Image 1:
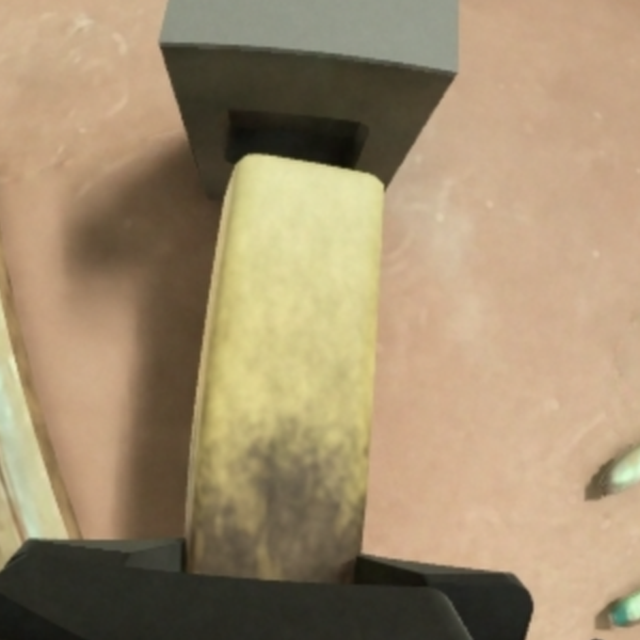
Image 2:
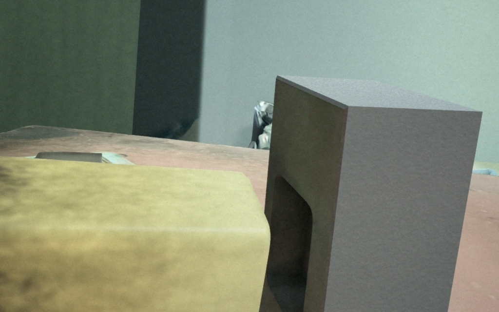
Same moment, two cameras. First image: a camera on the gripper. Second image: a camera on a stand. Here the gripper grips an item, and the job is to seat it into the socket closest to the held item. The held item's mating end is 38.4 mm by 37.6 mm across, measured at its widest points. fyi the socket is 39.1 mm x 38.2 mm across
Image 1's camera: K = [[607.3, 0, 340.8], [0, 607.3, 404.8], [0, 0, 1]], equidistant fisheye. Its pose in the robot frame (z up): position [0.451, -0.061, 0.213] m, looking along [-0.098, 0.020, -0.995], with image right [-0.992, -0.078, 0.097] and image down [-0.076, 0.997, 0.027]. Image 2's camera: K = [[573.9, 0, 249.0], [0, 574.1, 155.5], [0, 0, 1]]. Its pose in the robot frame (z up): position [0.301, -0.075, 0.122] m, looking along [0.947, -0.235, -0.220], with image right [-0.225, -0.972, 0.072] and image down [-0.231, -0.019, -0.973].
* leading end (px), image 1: (299, 184)
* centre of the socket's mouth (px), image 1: (291, 144)
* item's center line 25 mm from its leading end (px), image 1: (289, 275)
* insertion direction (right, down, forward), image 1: [0.08, -1.00, -0.02]
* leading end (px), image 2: (251, 253)
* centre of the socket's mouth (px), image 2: (286, 249)
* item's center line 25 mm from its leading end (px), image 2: (164, 253)
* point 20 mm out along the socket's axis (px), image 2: (220, 251)
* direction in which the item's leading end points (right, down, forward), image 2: [0.97, 0.04, 0.23]
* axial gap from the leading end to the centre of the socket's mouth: 11.6 mm
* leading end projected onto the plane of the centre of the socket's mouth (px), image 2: (290, 252)
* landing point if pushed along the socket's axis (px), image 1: (303, 145)
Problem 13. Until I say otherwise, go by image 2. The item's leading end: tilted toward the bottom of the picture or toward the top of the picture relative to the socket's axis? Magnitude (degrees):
1° down
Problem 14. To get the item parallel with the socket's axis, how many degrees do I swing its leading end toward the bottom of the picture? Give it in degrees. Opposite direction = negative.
-1
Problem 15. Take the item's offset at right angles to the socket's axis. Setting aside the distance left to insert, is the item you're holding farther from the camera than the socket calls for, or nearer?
Nearer
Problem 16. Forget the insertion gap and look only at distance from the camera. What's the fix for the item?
Move it away from the camera.
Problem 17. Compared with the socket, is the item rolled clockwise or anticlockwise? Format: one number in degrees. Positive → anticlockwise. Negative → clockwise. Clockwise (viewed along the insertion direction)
-9
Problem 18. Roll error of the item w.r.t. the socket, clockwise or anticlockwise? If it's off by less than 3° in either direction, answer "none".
clockwise
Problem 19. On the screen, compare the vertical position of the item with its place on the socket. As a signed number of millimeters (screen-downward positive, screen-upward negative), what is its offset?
+0.8 mm
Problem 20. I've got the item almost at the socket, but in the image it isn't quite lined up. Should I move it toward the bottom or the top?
top
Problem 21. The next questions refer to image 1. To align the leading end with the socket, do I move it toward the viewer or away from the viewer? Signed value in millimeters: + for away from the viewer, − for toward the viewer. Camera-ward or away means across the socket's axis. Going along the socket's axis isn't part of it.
+0.6
